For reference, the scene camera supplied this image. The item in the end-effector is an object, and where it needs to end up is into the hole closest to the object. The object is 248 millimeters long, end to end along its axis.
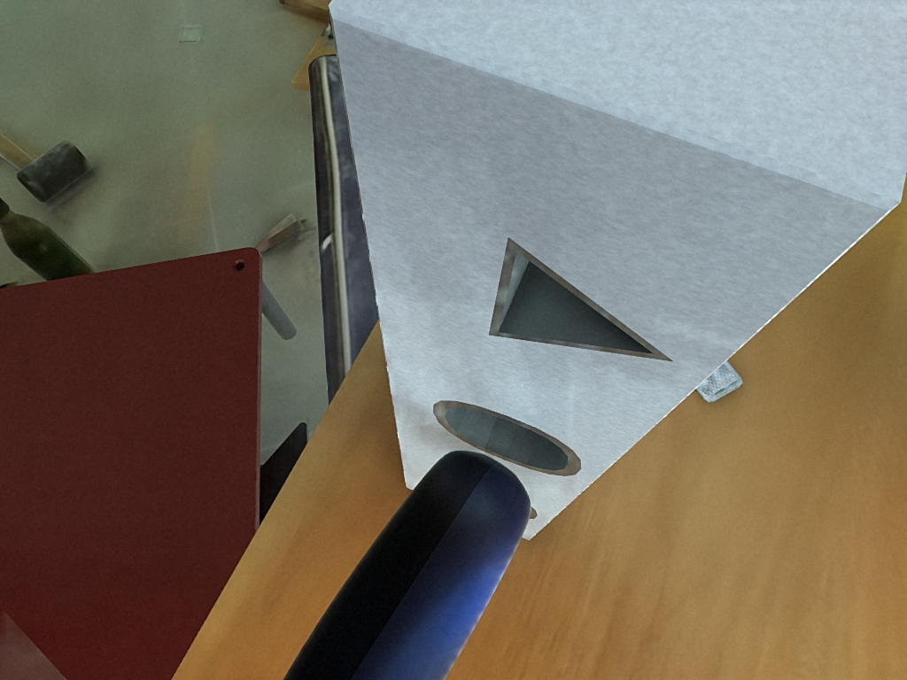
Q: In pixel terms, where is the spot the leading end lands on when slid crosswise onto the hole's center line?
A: [496, 460]
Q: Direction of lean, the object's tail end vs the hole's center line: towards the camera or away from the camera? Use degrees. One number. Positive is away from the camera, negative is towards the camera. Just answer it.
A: 2
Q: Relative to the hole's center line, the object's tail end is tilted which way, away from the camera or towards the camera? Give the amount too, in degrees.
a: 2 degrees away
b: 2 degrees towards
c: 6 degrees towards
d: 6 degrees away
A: a
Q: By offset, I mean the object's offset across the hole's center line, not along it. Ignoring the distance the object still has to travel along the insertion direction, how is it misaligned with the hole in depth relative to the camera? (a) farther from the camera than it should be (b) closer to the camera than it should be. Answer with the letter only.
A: a
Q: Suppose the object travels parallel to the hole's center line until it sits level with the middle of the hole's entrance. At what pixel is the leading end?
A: [506, 445]
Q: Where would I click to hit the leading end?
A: [497, 466]
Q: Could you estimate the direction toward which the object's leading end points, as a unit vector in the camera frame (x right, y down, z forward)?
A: [0.54, -0.78, 0.31]
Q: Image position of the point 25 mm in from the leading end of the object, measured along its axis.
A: [445, 550]
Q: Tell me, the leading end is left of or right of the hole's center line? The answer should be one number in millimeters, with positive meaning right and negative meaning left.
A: 0.8
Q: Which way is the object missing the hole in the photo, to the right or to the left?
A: It's missing it to the right.
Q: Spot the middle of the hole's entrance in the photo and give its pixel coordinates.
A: [505, 439]
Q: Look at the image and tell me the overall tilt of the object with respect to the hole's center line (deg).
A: 10
